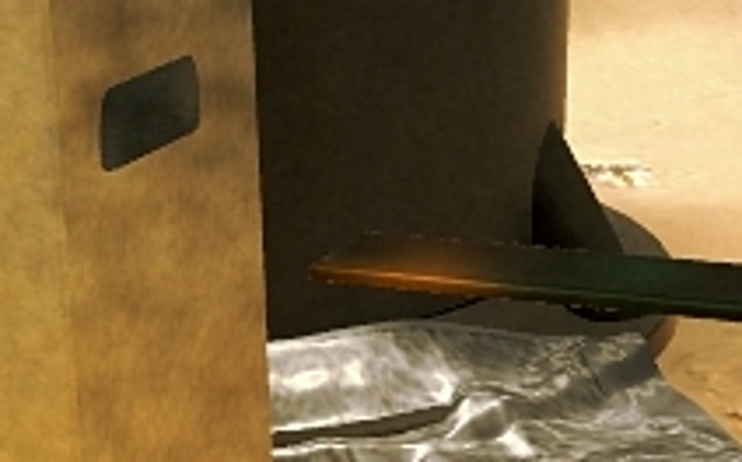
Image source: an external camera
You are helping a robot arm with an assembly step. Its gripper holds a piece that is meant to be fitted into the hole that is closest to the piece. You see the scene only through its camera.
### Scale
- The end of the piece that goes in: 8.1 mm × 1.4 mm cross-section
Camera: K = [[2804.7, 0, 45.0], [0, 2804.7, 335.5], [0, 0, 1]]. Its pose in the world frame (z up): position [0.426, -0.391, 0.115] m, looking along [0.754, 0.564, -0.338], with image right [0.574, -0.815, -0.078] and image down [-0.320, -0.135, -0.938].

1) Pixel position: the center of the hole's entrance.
[150, 112]

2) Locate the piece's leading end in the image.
[334, 254]

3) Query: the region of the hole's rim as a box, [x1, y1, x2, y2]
[99, 56, 200, 171]

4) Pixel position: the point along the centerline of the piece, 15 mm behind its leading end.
[540, 270]

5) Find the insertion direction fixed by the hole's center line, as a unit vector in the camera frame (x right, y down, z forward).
[-0.81, -0.14, 0.56]

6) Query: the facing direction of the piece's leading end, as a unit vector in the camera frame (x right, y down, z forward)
[-0.82, -0.08, 0.56]

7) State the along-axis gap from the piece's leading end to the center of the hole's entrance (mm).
12

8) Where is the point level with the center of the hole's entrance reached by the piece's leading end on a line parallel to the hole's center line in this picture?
[180, 233]

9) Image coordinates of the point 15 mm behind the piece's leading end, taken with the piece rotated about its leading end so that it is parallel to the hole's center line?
[538, 282]

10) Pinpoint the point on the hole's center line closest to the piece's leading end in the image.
[307, 129]

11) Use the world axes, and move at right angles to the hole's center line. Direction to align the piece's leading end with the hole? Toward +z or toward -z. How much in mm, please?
9 mm +z

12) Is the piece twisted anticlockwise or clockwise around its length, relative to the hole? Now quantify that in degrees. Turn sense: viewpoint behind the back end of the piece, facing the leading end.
2 degrees anticlockwise

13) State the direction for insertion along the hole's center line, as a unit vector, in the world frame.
[0.00, 1.00, 0.00]

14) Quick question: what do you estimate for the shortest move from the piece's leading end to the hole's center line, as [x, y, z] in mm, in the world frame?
[-2.7, 0.0, 9.5]

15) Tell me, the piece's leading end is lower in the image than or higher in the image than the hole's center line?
lower

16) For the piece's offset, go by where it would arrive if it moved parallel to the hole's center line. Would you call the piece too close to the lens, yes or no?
No

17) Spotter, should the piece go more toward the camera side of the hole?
Yes

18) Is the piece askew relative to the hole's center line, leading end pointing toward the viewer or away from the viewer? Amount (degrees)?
0 degrees

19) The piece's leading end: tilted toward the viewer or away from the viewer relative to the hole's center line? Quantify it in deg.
0 degrees

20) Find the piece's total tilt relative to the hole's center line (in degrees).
3
